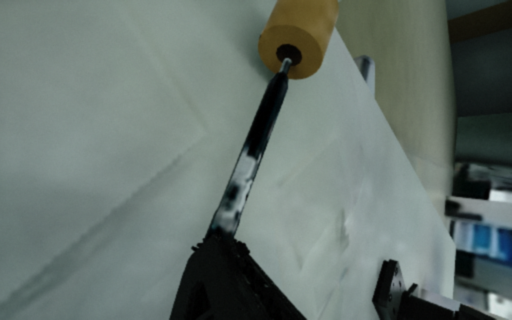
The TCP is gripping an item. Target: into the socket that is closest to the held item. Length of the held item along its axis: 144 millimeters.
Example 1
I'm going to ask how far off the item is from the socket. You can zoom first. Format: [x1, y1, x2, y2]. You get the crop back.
[240, 30, 340, 130]
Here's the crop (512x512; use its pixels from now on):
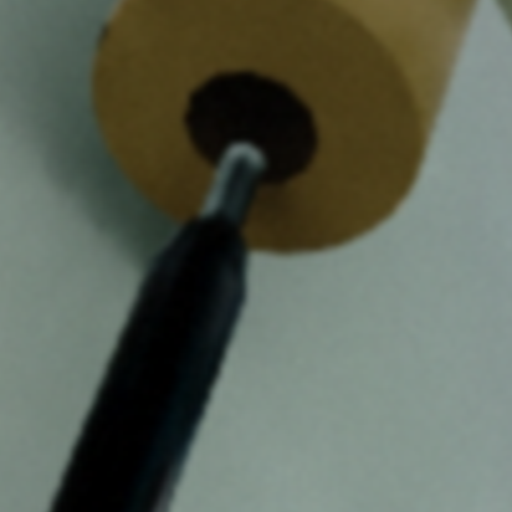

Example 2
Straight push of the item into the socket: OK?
Yes. It's lined up and straight, so push it straight in.

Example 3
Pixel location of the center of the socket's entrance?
(250, 131)

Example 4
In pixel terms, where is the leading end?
(244, 161)

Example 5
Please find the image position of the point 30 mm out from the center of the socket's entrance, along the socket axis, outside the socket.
(156, 363)

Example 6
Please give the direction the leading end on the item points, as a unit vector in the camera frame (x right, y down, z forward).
[0.33, -0.89, 0.32]

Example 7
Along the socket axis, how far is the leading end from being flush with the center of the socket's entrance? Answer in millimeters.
2.3 mm

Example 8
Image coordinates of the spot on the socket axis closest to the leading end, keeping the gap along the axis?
(243, 147)

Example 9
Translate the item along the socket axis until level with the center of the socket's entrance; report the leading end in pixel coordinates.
(251, 145)

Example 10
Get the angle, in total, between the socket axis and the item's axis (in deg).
1°
